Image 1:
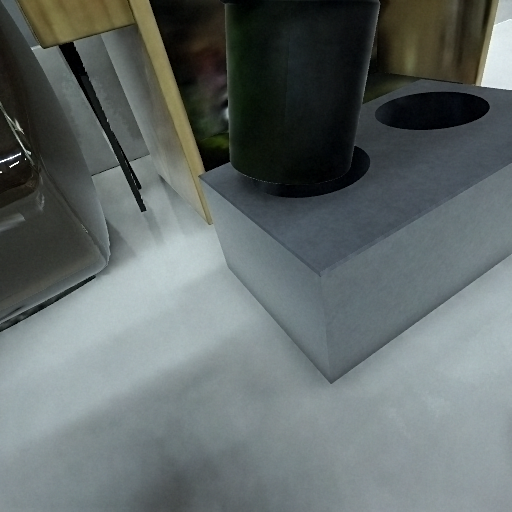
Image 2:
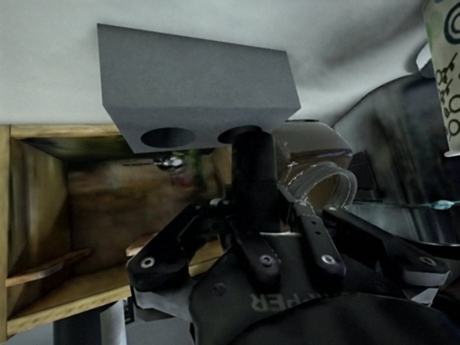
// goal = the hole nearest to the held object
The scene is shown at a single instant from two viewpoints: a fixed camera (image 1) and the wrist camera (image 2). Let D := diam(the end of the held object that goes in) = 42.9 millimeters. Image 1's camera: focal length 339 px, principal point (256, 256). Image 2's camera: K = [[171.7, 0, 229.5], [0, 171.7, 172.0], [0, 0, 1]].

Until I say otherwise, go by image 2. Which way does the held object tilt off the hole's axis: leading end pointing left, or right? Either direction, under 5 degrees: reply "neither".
Right

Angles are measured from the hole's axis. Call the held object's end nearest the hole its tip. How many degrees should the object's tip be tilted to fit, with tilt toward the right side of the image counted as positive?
-10°

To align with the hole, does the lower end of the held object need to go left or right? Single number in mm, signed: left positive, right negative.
11.8

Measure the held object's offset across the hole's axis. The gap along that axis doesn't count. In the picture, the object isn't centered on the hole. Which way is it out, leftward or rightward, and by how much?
Rightward, 11.8 mm

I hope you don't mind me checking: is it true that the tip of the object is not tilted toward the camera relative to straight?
Yes

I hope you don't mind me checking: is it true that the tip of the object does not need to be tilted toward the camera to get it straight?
No
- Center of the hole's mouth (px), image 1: (308, 166)
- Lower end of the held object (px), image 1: (289, 160)
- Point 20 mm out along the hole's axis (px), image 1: (303, 114)
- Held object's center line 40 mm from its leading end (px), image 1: (299, 26)
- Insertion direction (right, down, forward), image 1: [0.19, 0.75, 0.63]
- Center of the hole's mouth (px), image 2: (239, 135)
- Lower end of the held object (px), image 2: (252, 140)
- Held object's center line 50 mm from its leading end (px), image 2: (254, 189)
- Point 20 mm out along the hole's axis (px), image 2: (243, 154)
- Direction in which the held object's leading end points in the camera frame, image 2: [0.01, -0.97, 0.26]
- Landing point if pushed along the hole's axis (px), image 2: (251, 133)
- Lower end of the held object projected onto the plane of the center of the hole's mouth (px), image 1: (292, 180)

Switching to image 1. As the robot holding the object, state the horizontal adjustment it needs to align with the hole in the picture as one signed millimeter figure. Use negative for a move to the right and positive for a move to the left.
-6.7 mm
